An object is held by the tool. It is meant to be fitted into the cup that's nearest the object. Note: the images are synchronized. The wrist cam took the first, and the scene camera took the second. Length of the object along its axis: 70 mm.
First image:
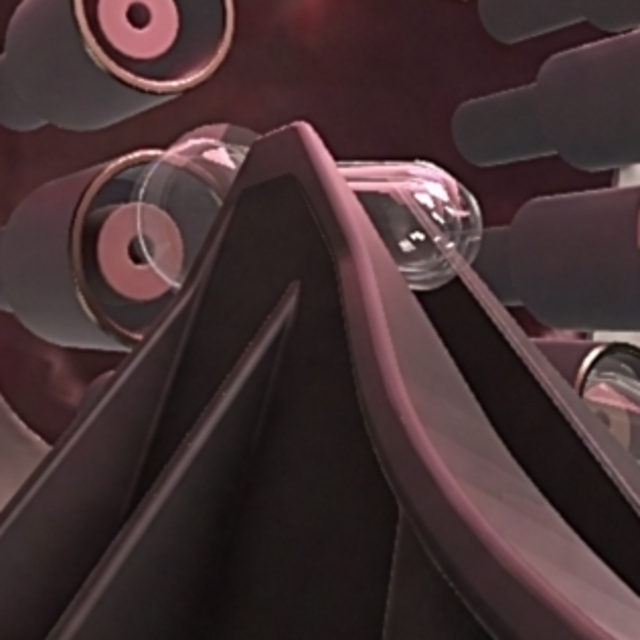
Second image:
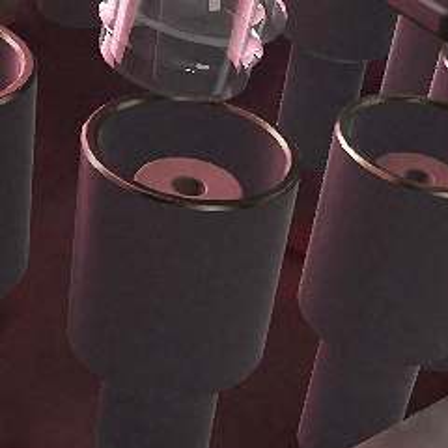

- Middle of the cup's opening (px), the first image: x=160, y=248
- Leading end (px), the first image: x=190, y=215
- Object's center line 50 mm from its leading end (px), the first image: x=362, y=222
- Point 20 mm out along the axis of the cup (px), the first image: x=210, y=241
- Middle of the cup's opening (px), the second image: x=195, y=144
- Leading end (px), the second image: x=175, y=59
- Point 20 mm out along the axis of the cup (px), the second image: x=209, y=45
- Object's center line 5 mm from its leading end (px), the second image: x=181, y=34
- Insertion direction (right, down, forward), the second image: [-0.27, 0.77, 0.58]
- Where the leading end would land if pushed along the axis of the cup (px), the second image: x=165, y=142
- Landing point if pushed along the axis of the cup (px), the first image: x=150, y=222
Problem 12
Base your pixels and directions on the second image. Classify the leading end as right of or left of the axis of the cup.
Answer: Left
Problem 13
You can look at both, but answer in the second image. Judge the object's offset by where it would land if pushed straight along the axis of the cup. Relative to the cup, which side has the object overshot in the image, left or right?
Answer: Left
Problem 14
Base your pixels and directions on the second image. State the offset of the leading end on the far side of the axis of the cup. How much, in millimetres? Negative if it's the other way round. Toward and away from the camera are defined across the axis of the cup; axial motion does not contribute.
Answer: -0.9
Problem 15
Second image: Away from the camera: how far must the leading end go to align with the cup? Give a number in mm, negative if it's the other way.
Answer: 0.9
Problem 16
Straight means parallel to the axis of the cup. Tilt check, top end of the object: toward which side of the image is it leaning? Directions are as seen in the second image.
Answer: Right
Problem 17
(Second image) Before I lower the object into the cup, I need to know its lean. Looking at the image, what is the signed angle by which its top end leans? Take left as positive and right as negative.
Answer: -6°
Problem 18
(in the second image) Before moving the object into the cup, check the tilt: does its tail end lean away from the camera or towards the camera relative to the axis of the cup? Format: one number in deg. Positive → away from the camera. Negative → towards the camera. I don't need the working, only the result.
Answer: -2
